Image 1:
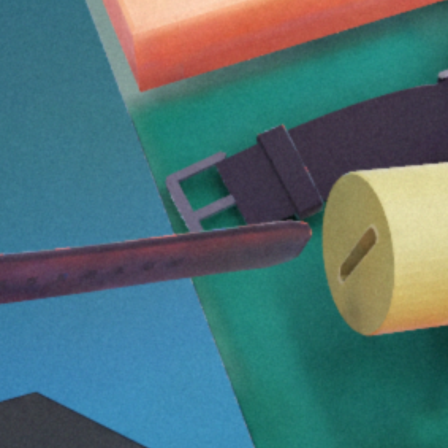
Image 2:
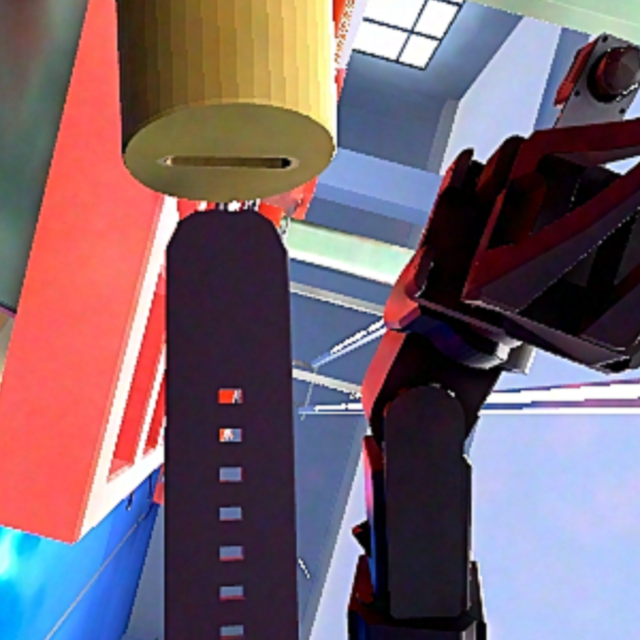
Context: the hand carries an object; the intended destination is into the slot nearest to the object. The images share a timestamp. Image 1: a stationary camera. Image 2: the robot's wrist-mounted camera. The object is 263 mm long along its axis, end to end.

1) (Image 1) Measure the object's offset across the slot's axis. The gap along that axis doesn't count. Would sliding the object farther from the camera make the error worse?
Yes

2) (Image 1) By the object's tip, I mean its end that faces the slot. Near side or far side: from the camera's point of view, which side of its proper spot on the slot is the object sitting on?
Far side

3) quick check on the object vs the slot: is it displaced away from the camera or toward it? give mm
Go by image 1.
away from the camera, 3.8 mm

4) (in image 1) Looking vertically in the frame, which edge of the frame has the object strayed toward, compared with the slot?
The top edge
